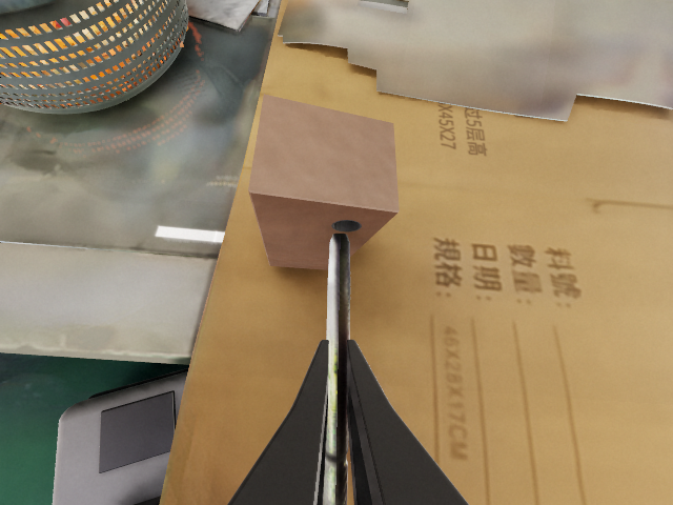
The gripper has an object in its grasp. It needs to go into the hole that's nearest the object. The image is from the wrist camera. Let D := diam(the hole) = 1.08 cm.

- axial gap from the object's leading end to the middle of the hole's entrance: 1 mm
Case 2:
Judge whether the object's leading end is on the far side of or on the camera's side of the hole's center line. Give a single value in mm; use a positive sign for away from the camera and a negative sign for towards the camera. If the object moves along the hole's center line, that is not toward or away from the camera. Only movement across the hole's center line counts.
4
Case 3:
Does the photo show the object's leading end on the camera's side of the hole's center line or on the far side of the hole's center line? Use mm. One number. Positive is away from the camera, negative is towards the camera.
4
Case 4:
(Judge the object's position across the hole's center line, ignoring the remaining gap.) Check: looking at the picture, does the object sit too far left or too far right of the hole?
Too far left
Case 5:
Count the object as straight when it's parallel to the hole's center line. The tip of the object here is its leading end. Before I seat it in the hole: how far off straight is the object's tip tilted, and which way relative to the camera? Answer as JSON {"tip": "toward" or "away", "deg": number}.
{"tip": "toward", "deg": 11}
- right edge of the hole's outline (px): (360, 226)
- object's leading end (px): (340, 233)
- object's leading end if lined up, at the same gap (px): (346, 229)
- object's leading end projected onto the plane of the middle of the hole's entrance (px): (340, 230)
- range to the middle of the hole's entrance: 8.9 cm
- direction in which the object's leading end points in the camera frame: [0.02, -0.99, 0.10]
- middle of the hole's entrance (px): (346, 226)
